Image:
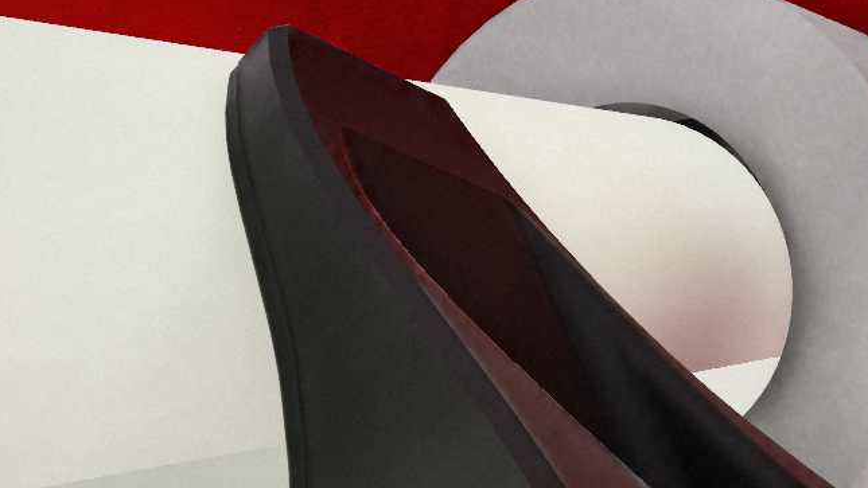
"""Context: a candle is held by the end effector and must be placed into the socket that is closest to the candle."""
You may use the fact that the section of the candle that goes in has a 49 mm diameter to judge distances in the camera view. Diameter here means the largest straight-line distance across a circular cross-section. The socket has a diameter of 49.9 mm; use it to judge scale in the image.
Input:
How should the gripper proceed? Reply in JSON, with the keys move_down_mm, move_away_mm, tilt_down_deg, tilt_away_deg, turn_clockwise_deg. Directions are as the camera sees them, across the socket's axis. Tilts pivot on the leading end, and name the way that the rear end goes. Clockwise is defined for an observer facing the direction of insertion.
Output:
{"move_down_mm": -1.9, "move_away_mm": 2.4, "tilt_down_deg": -1, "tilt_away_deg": 0, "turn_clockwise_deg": 0}
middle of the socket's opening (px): (622, 273)
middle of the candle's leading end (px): (636, 286)
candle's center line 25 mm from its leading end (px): (550, 291)
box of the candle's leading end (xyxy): [492, 118, 795, 456]
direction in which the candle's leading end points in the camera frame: [0.44, 0.08, 0.89]

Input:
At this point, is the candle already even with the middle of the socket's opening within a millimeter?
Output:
yes
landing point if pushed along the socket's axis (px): (637, 286)
